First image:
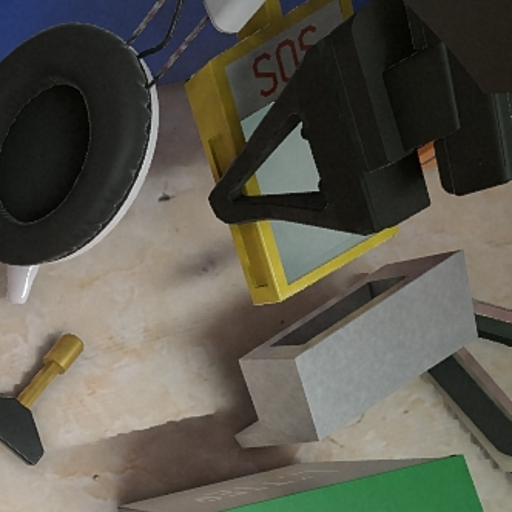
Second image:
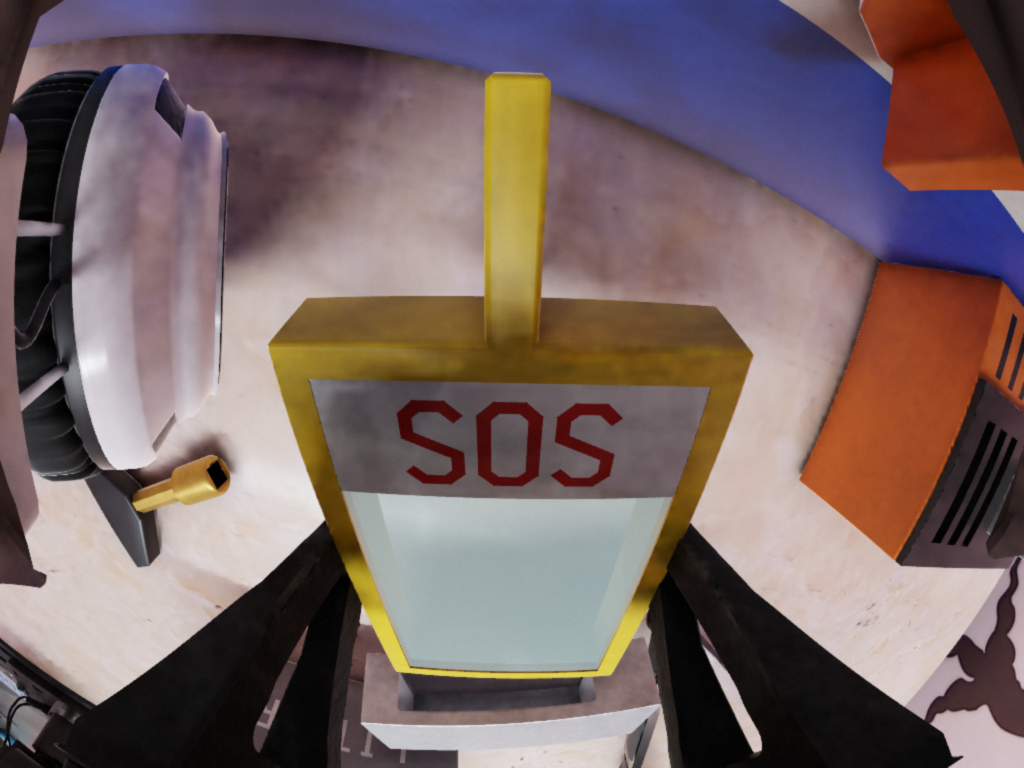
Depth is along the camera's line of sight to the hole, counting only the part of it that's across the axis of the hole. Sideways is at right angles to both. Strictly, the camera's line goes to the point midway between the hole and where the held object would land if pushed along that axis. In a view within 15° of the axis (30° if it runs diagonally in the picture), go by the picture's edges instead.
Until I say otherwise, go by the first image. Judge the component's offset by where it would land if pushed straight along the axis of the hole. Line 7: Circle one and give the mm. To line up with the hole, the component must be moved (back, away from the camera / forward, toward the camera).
Forward, toward the camera, 5 mm
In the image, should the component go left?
No
